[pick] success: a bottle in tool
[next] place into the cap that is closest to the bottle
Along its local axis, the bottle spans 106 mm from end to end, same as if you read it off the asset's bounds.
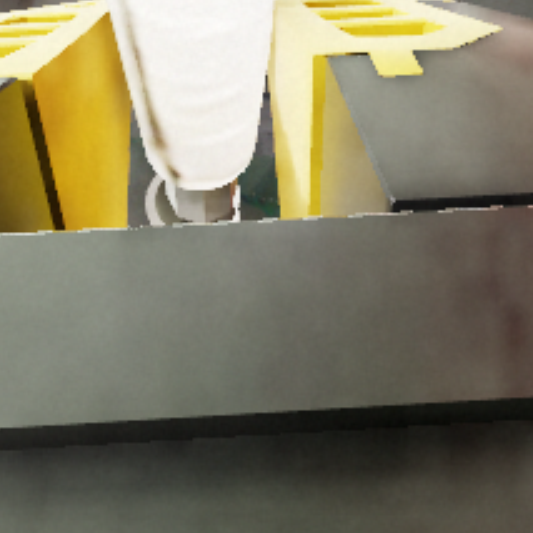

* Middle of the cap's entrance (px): [192, 197]
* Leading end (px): [202, 190]
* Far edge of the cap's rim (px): [187, 165]
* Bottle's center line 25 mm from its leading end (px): [199, 134]
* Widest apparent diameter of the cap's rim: 76 px
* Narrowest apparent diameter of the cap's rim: 67 px
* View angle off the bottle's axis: 27°
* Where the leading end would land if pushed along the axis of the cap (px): [202, 195]
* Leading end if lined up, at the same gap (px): [191, 192]

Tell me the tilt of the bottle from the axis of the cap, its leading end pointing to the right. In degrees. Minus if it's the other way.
-3

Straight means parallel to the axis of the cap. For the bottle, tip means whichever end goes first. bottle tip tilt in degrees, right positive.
-3

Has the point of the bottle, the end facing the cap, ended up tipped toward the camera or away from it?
Away from it

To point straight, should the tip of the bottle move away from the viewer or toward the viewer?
toward
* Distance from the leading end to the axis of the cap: 2.6 mm
